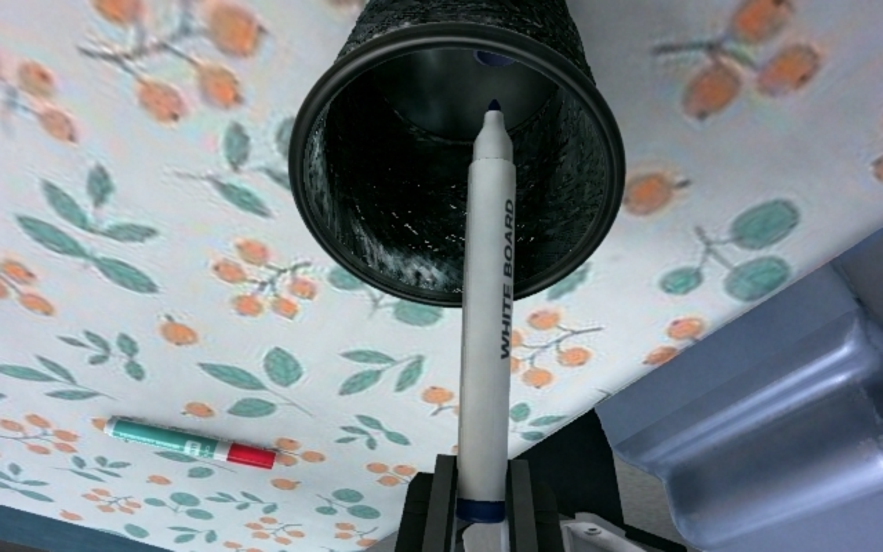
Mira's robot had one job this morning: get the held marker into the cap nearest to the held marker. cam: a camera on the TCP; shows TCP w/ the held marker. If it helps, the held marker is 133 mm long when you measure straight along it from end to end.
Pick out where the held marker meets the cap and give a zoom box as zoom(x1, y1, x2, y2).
zoom(380, 0, 590, 210)
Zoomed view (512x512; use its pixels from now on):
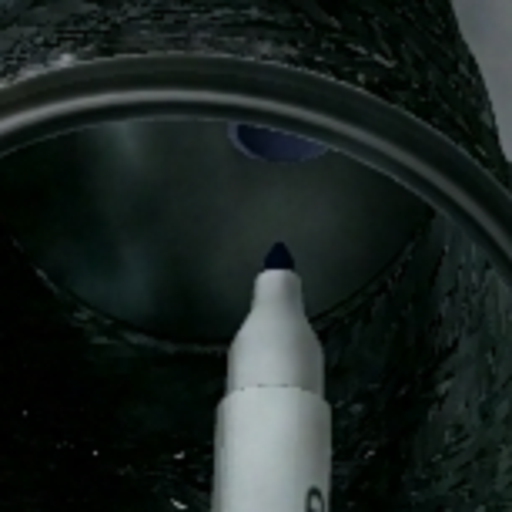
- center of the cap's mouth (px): (284, 130)
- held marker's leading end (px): (279, 245)
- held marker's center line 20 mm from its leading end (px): (274, 372)
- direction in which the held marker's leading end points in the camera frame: [0.06, -0.96, 0.28]
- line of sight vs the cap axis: 54°
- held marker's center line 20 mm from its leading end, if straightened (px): (274, 376)
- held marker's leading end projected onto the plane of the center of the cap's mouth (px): (282, 142)
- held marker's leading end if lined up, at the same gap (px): (280, 234)

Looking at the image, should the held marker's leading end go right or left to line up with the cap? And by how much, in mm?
0.1 mm right

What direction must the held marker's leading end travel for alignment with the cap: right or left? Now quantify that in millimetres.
0.1 mm right

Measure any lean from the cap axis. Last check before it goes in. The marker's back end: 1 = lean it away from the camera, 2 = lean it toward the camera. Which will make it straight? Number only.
1

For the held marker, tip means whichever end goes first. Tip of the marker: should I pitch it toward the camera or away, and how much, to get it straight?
Toward, 3°

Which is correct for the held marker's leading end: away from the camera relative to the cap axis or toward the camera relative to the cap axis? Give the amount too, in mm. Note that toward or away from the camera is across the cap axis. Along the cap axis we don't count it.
2.8 mm away

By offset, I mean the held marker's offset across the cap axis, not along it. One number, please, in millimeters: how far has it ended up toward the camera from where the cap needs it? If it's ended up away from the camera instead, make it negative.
-2.8 mm
